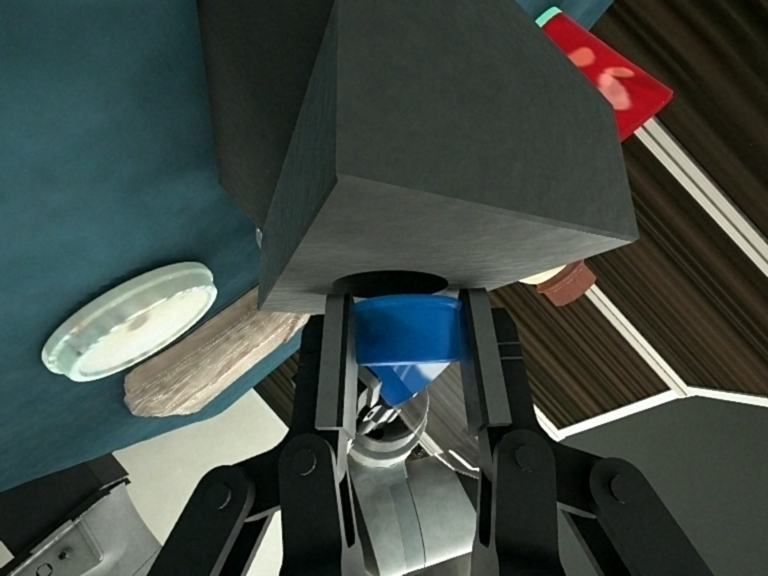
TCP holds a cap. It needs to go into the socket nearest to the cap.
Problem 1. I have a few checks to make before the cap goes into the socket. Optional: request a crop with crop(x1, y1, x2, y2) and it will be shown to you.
crop(290, 180, 580, 470)
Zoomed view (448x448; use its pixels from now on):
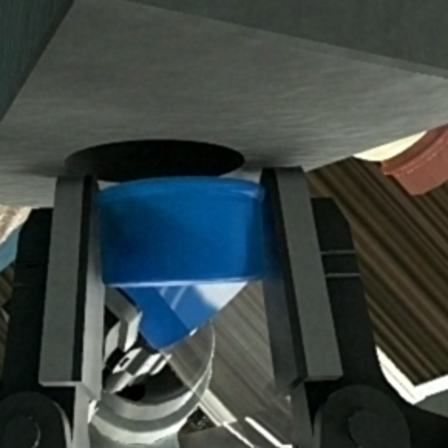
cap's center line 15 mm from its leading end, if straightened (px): [182, 269]
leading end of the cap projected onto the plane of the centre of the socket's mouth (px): [178, 167]
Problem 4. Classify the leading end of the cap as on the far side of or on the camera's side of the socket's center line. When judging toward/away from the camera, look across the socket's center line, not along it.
far side
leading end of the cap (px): [179, 191]
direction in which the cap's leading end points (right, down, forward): [-0.02, -0.97, 0.24]
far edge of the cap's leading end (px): [178, 206]
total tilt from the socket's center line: 0 degrees
